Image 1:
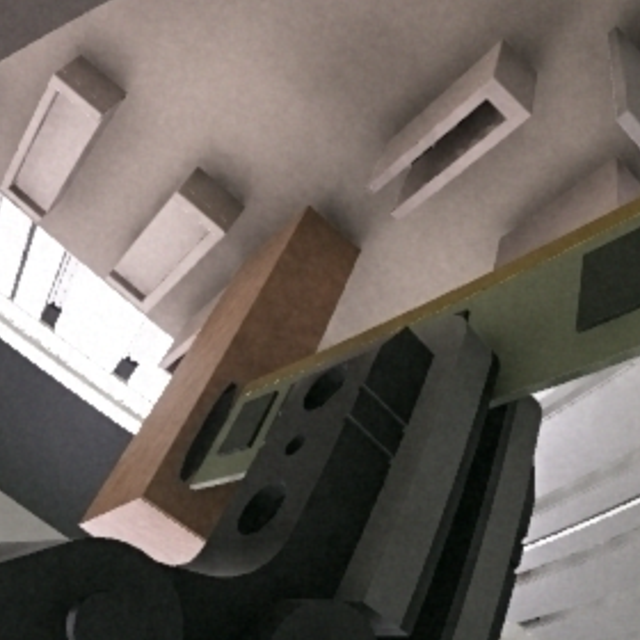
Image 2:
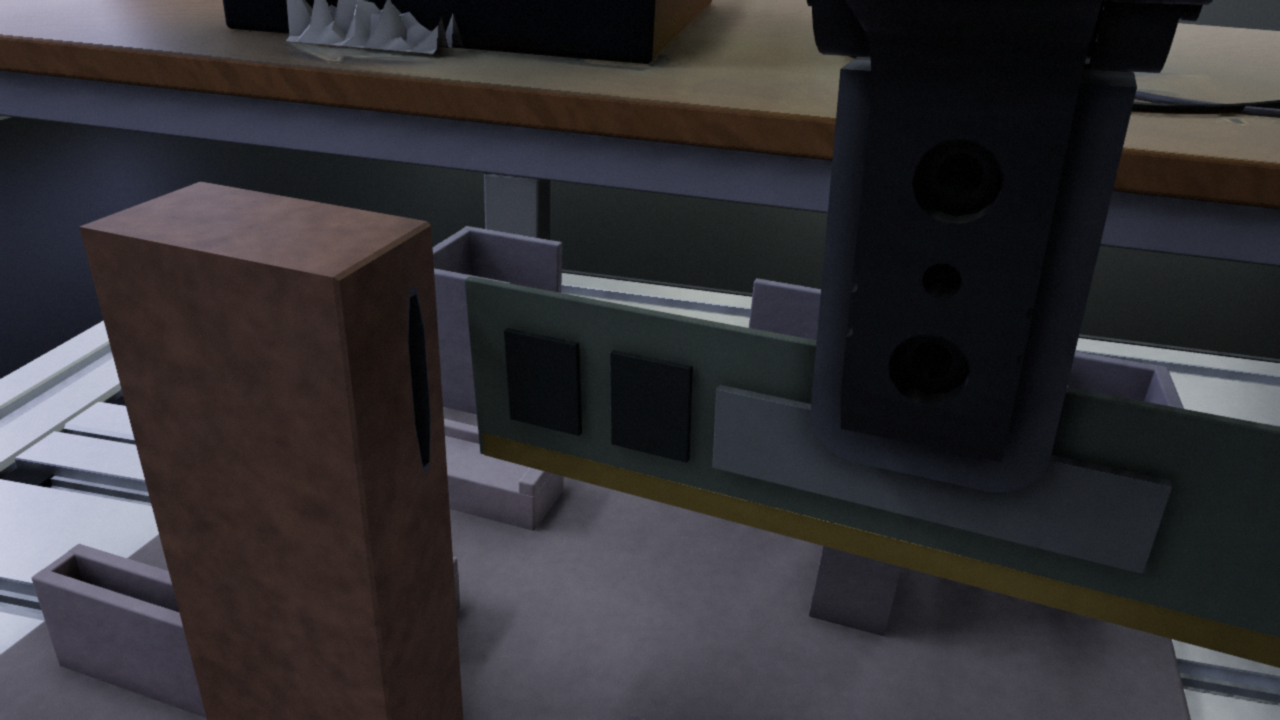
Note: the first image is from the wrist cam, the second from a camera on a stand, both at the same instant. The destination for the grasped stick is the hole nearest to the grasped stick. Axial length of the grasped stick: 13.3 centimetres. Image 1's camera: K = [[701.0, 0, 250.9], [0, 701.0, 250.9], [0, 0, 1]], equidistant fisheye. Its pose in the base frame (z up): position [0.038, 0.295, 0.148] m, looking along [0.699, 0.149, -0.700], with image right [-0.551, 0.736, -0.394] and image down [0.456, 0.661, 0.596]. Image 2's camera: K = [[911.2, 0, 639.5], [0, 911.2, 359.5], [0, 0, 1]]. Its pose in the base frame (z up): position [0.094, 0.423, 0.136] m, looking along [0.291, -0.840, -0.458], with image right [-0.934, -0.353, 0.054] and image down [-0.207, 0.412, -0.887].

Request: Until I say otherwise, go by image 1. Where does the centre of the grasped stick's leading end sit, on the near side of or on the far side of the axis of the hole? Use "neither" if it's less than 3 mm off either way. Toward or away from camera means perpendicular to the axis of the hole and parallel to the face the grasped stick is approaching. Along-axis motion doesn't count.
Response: Near side
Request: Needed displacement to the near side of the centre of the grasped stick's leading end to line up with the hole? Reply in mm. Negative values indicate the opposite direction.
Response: -3.8
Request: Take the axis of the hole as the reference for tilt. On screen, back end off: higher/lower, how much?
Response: Lower, 6°
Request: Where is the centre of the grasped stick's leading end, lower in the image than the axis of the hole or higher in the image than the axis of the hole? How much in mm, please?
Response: 2.0 mm lower
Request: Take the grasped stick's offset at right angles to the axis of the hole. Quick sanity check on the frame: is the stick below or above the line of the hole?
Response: Below
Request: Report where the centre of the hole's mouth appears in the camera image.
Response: (209, 430)
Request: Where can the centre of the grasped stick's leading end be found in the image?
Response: (221, 434)
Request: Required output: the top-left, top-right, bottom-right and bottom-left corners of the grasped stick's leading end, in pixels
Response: (245, 384), (250, 388), (195, 489), (189, 485)
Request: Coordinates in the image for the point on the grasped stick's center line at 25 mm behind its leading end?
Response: (304, 405)
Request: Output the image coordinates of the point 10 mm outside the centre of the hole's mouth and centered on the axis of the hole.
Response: (234, 415)
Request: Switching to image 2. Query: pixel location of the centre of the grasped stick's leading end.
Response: (474, 368)
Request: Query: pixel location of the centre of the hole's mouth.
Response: (420, 384)
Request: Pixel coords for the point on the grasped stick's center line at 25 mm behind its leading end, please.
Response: (654, 409)
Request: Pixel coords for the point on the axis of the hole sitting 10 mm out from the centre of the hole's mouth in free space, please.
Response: (487, 400)
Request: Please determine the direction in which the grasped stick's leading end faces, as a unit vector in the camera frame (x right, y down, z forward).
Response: [-0.91, -0.19, 0.36]
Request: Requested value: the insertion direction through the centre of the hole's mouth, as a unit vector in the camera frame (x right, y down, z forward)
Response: [-0.94, -0.20, 0.27]
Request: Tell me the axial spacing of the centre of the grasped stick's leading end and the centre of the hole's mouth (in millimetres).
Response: 8.3
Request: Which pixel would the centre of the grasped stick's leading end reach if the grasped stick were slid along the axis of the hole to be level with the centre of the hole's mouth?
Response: (417, 356)
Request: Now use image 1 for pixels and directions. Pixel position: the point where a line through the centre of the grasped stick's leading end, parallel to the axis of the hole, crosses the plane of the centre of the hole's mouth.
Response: (200, 446)
